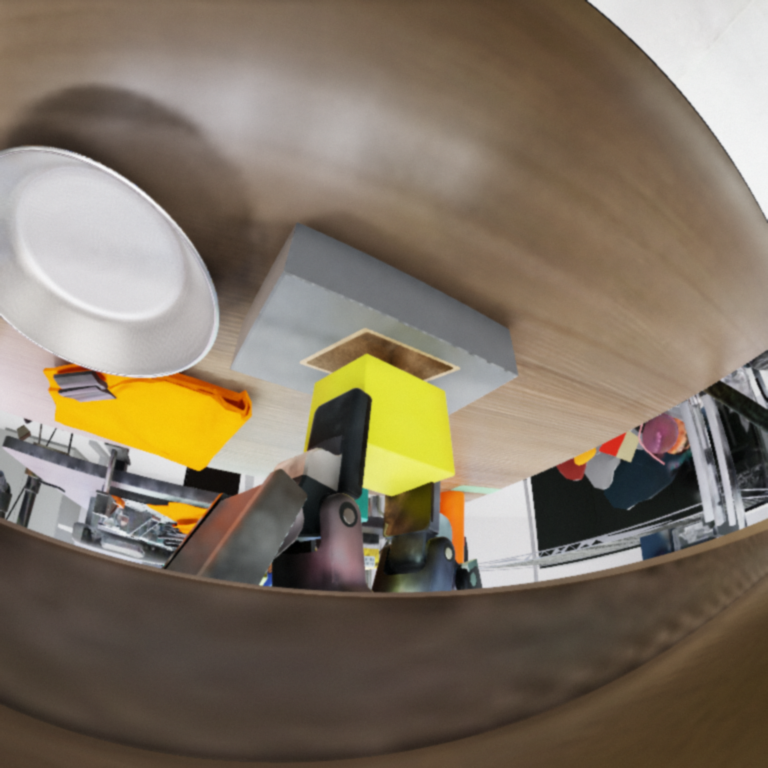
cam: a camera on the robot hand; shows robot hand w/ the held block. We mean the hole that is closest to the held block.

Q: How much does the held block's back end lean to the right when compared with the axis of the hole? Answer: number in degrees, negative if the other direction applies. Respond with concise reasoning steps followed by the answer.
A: Leading end at (380, 387)
30 mm back along its center line: (379, 448)
If it were straight, that would be at (379, 456)
The difference has a component of 0.2 px to the right
At about 2.72 px/mm, that's 0.2 / 2.72 = 0.1 mm
Its back end leans asin(0.1 / 30) = 0° that way
So: 0
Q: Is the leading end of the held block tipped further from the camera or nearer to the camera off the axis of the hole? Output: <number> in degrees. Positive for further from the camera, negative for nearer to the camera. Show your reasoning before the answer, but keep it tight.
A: If it were straight, the held block would be seen about 60° from end-on
It's seen about 48° from end-on
Its back end leans 60 - 48 = 12° nearer to the camera, so its leading end points further from the camera
So: +12
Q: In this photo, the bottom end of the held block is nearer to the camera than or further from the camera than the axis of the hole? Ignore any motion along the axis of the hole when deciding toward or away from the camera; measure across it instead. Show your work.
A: Leading end at (380, 387), hole at (380, 365)
Gap along the axis ≈ 9.0 mm
Pushed straight in, it lands at (380, 368)
Its miss has a component of 3.2 px further from the camera
Scale that way ≈ 1.3 px/mm
Offset = 3.2 / 1.3 = 2.5 mm
So: Further
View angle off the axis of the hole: 57°
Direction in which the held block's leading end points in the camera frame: [0.01, -0.73, 0.68]
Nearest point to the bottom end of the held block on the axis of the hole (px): (379, 384)
